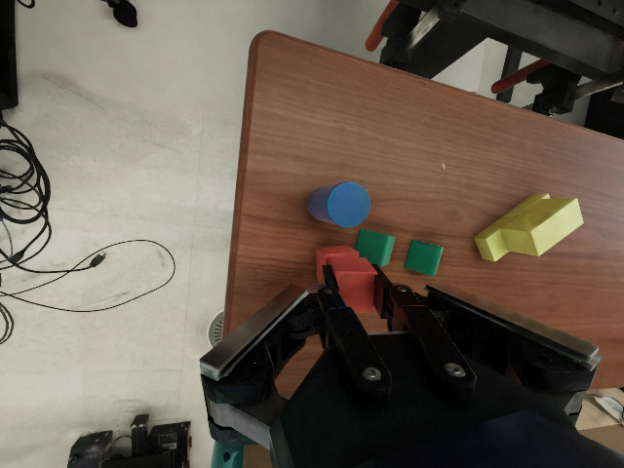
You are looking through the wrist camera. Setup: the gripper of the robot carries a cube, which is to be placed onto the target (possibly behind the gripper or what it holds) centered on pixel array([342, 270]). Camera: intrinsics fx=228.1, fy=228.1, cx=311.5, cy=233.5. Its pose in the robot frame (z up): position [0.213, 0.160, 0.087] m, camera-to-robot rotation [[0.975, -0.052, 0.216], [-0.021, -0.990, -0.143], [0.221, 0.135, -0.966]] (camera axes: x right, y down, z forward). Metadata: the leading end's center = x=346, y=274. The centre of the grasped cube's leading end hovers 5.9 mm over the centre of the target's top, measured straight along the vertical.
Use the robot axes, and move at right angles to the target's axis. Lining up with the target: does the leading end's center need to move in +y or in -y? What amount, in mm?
+y, 1.4 mm
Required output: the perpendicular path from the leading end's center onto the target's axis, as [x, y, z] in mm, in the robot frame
[-0.7, 1.4, 0.0]
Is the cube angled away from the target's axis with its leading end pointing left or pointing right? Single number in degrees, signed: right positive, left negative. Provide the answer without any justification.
+11
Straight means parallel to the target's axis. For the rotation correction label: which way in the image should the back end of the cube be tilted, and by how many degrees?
Right, 11°
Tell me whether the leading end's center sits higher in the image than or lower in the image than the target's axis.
lower
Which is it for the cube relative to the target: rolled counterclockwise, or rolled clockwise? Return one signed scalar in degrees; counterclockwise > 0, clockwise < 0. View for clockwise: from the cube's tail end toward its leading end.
-4
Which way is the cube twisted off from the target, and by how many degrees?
Clockwise, 4°
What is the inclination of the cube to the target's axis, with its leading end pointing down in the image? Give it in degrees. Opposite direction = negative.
-5
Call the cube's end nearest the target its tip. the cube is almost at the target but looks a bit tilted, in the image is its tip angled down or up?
its tip is angled up.
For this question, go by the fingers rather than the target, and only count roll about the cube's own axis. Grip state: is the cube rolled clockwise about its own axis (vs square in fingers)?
yes
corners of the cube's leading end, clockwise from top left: x=329, y=255, x=366, y=257, x=362, y=292, x=326, y=291
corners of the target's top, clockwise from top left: x=324, y=254, x=359, y=251, x=359, y=286, x=325, y=290
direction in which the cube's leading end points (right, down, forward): [-0.03, -0.23, 0.97]
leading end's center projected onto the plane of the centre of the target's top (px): x=343, y=272
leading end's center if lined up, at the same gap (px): x=345, y=272
